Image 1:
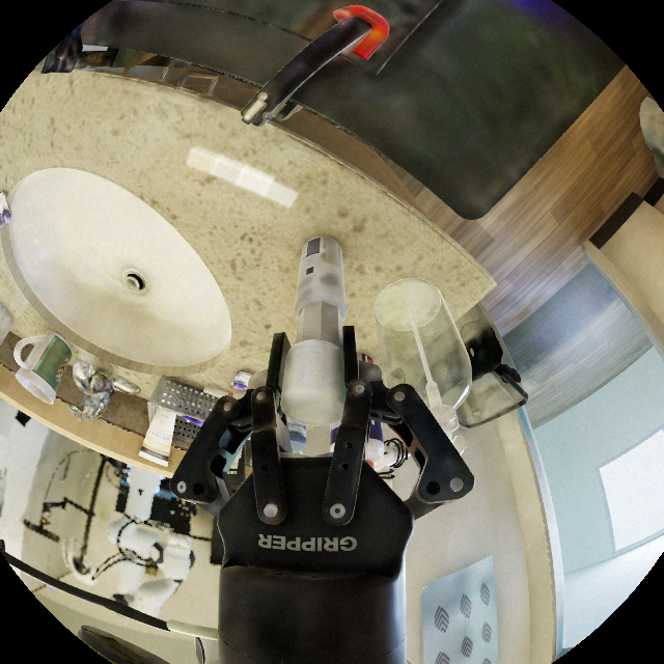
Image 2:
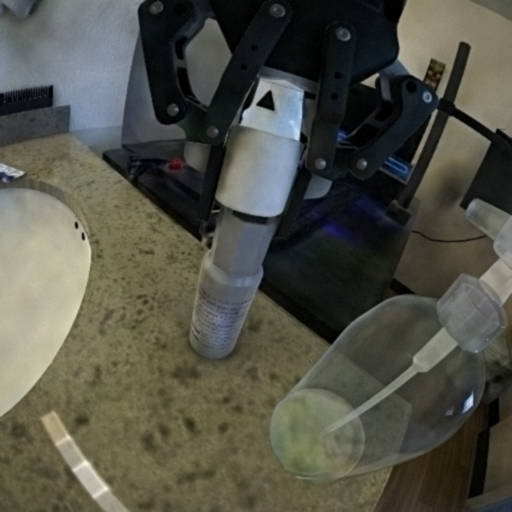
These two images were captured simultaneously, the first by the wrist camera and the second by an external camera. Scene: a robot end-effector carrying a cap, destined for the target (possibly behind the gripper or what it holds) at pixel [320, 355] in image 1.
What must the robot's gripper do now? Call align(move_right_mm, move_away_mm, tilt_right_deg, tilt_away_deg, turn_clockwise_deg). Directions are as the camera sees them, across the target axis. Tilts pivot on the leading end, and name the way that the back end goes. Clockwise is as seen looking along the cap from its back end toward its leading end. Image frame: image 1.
align(2.1, 0.1, 2, 7, 0)
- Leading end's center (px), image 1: (316, 359)
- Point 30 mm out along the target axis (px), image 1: (319, 399)
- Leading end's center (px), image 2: (247, 203)
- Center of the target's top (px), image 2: (250, 209)
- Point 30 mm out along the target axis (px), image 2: (267, 153)
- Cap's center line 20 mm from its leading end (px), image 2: (258, 165)
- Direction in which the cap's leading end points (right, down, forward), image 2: [-0.26, 0.84, 0.48]
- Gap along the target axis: 2.8 mm
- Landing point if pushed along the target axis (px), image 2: (246, 208)
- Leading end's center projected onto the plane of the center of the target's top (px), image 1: (316, 355)

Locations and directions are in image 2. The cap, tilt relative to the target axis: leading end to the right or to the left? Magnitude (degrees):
1.4 degrees right
